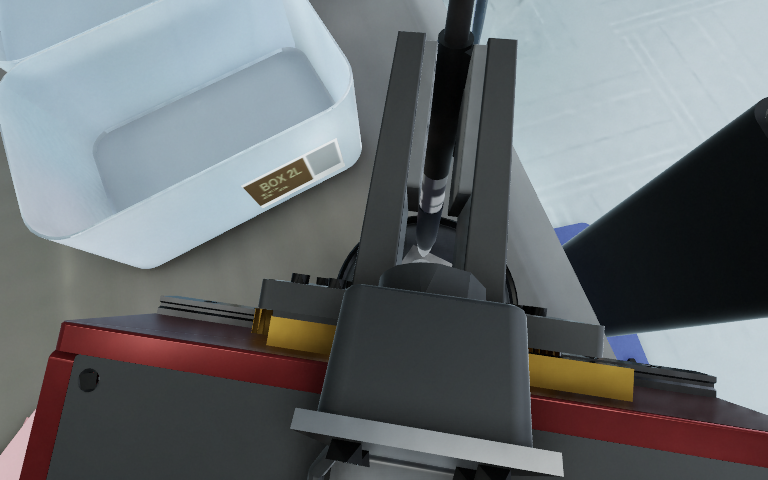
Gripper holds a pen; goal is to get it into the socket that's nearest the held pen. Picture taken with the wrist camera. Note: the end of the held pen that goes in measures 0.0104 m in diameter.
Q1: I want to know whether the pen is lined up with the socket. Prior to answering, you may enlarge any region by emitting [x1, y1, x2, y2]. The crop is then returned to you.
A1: [360, 210, 460, 310]
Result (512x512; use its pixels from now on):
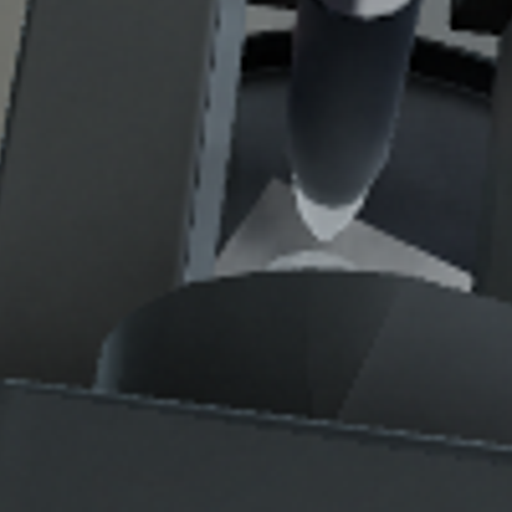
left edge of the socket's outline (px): [242, 301]
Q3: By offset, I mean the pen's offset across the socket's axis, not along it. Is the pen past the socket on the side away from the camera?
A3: Yes
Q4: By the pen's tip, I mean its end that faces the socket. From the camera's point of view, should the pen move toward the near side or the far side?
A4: Toward the near side.
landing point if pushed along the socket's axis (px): [318, 266]
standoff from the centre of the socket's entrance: 7.7 mm
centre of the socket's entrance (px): [314, 312]
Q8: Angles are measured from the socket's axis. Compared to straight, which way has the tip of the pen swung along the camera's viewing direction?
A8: Away from the camera
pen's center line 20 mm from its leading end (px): [336, 144]
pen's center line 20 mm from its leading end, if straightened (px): [339, 122]
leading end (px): [323, 229]
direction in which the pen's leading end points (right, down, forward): [0.03, 0.46, 0.89]
